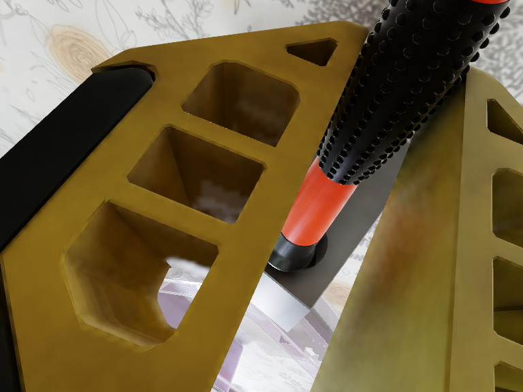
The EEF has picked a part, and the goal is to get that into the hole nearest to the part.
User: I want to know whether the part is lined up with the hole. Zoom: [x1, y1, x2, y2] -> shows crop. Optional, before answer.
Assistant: [190, 90, 410, 310]
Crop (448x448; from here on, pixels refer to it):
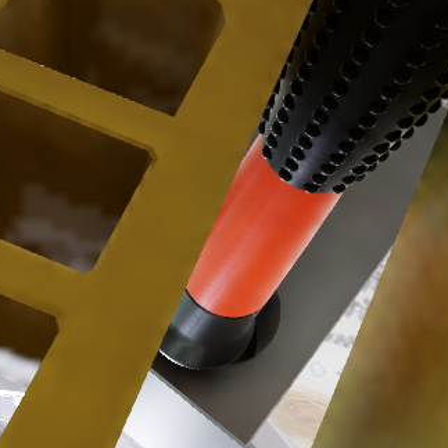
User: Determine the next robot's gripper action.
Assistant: Tilt the part's back end 3° up in the image, pivoting on its leading end. Shift the part 3.3 mm right and 3.6 mm up in the image. Then guide it straight in.
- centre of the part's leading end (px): (196, 318)
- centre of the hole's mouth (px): (216, 300)
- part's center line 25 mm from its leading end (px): (245, 246)
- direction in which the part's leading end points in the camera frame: [-0.18, 0.44, 0.88]
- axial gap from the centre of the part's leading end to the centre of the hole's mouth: 1.4 mm
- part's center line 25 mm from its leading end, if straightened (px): (247, 236)
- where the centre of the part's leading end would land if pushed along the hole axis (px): (194, 322)
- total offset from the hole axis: 4.9 mm
